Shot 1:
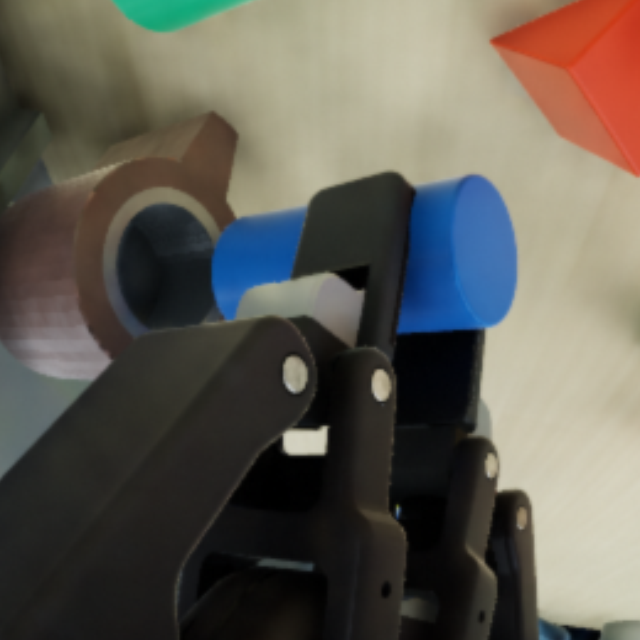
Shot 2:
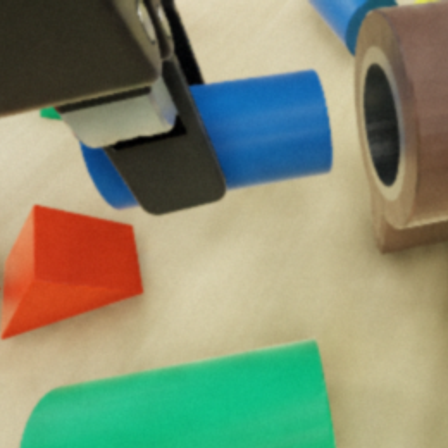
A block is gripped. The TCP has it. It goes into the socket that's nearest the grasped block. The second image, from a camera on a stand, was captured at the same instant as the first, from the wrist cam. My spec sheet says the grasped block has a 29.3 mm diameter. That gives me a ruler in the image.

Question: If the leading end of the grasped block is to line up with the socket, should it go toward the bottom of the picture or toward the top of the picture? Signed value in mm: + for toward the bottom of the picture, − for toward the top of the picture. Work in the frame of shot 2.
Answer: +4

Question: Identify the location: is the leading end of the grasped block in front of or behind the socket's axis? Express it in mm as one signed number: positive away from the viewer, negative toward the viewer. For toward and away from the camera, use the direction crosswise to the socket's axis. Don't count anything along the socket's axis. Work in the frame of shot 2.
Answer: +15
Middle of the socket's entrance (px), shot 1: (170, 268)
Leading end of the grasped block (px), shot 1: (255, 277)
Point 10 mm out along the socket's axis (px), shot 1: (198, 265)
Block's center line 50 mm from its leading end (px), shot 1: (440, 255)
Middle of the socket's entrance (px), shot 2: (379, 127)
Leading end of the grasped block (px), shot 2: (322, 123)
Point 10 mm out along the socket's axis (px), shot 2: (342, 133)
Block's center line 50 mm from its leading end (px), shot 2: (144, 151)
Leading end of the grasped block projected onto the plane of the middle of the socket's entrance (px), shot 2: (364, 116)
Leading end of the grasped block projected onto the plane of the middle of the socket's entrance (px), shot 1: (218, 281)
